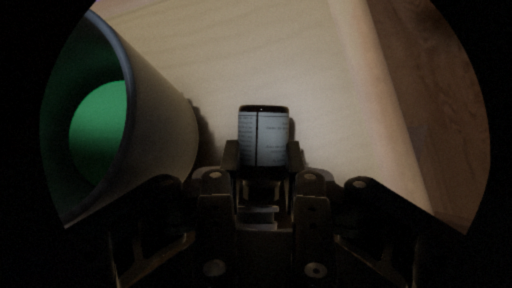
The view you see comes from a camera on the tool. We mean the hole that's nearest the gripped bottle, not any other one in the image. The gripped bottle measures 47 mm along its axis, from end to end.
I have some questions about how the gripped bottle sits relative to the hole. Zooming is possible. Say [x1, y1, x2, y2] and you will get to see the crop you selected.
[160, 90, 320, 250]
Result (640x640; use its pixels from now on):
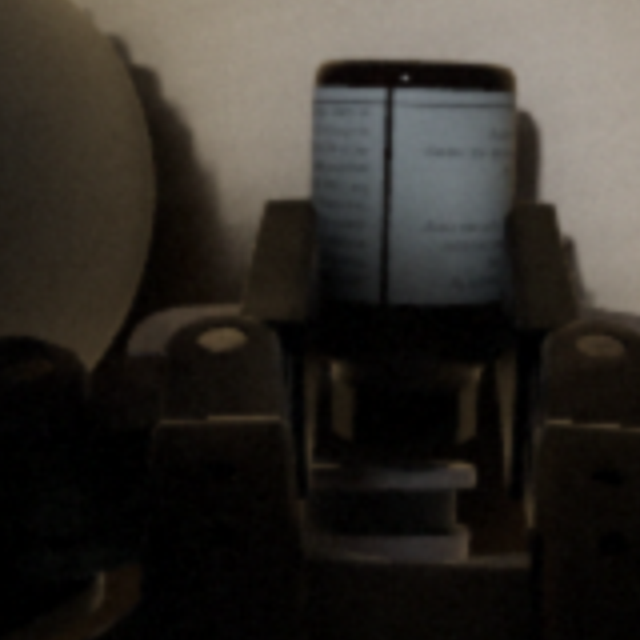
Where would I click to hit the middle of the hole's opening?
(378, 463)
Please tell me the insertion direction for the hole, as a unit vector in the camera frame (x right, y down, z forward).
[-0.02, 0.99, -0.11]
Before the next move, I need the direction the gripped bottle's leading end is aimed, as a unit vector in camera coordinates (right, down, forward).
[-0.03, 1.00, 0.07]
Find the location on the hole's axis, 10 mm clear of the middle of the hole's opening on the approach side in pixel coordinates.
(380, 384)
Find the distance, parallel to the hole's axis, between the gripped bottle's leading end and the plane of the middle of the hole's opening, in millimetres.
4.0 mm
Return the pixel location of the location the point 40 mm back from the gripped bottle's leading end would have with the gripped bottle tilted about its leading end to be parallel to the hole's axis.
(410, 125)
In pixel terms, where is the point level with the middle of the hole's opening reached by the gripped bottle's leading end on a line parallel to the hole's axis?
(403, 463)
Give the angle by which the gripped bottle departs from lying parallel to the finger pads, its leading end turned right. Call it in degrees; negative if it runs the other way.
-1
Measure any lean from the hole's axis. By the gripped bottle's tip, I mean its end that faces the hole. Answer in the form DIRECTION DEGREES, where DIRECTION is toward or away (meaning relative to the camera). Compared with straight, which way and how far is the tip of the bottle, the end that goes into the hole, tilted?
away 11
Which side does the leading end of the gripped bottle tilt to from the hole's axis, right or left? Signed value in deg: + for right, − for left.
0
